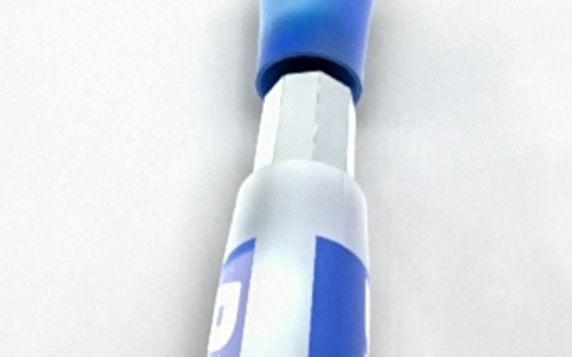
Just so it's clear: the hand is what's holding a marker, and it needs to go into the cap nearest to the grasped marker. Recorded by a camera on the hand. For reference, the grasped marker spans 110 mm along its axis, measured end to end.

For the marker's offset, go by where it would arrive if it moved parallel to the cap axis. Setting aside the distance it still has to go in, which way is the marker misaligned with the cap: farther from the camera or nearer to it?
Nearer
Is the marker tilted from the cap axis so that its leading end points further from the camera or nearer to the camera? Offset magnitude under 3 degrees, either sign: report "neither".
further
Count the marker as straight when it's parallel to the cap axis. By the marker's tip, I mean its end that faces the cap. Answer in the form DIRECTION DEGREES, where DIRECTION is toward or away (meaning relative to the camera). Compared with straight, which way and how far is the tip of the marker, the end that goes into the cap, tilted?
away 12
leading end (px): (310, 107)
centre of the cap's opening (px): (308, 88)
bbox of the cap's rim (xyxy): [260, 55, 356, 117]
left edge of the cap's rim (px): (259, 83)
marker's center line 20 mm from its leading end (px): (300, 211)
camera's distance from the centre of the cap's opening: 12.2 cm
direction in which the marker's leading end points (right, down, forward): [0.08, -0.70, 0.71]
